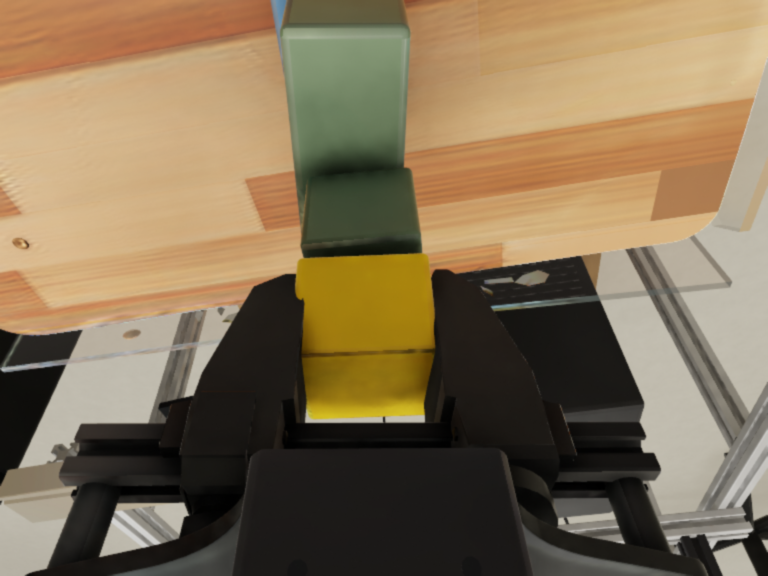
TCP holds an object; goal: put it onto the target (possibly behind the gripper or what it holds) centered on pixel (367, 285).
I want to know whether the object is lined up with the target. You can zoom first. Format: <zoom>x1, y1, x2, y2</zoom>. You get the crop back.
<zoom>210, 160, 450, 400</zoom>
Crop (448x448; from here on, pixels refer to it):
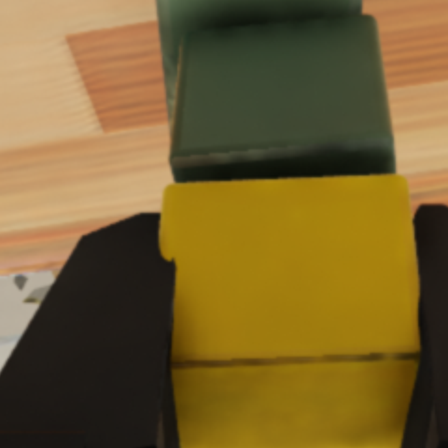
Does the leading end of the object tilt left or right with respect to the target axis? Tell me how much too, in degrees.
Right, 0.2°
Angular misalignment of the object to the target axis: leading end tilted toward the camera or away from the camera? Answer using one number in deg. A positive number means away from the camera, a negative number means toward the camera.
-6.2
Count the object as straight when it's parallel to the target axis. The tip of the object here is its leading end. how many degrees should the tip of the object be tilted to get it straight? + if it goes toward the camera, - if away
-6.2°
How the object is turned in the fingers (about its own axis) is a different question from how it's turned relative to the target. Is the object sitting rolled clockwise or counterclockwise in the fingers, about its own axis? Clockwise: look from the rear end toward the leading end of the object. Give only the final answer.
Counterclockwise
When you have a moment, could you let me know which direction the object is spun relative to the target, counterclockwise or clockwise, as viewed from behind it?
Clockwise
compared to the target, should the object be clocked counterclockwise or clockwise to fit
counterclockwise
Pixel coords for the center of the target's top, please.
(293, 233)
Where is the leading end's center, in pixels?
(291, 249)
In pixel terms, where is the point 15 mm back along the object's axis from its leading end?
(293, 345)
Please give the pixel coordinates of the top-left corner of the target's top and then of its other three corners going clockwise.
(165, 159), (394, 136), (405, 298), (208, 316)
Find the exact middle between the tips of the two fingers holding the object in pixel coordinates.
(291, 272)
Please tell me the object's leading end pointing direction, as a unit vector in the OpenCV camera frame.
[-0.03, -0.78, 0.63]
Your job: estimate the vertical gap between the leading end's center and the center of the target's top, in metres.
0.003 m
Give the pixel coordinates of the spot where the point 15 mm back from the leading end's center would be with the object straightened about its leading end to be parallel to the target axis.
(293, 337)
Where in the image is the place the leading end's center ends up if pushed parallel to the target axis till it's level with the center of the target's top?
(291, 233)
